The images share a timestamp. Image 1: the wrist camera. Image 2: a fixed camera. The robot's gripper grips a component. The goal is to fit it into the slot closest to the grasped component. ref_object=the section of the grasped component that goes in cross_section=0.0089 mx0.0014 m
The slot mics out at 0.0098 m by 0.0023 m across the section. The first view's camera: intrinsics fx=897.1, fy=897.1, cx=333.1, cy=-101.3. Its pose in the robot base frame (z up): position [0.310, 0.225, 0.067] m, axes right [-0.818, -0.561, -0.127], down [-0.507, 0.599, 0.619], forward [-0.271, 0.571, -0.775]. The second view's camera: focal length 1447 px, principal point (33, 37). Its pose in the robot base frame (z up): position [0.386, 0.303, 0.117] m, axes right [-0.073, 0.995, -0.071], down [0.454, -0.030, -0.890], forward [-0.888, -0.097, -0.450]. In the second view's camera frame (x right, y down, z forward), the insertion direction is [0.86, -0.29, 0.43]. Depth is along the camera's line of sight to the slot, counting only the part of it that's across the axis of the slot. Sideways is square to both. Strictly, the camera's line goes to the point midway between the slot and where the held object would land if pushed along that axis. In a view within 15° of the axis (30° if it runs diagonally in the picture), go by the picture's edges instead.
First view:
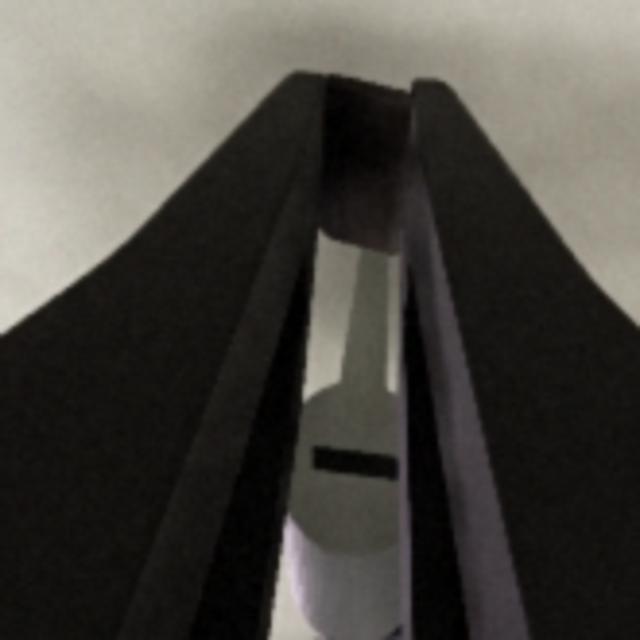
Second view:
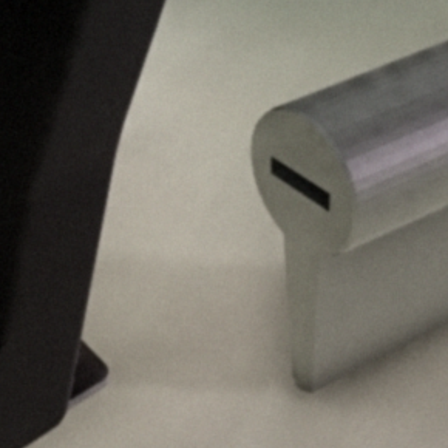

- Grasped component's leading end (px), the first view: (362, 242)
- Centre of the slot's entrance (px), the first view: (355, 462)
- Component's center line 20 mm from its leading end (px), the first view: (365, 88)
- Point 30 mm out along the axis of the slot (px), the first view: (357, 329)
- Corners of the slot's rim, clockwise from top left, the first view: (312, 445), (401, 457), (400, 480), (309, 468)
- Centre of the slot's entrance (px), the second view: (299, 183)
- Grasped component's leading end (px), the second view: (90, 350)
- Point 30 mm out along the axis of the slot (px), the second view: (68, 281)
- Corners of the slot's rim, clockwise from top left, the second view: (270, 155), (329, 193), (329, 212), (271, 173)
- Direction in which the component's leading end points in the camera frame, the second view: [0.84, -0.40, 0.37]
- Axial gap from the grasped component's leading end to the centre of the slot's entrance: 28.3 mm
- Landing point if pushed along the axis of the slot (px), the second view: (301, 255)
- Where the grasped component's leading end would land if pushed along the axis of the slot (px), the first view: (359, 374)
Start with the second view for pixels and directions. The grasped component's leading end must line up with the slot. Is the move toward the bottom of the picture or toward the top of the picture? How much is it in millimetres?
Up, 7.3 mm
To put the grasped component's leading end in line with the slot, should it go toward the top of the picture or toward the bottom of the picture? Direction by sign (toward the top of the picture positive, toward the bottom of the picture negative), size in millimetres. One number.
7.3
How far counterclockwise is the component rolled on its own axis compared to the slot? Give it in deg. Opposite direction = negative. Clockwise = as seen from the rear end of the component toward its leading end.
-13
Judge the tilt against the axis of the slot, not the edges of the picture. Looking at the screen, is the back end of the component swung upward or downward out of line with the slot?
downward
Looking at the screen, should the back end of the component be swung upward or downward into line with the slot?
upward
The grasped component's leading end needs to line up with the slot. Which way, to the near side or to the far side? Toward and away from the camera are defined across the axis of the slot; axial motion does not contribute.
Near side
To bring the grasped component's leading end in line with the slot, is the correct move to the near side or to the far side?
Near side
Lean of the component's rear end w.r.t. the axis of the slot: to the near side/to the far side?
Far side
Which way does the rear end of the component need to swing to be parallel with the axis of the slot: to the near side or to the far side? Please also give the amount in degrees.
Near side, 5 deg
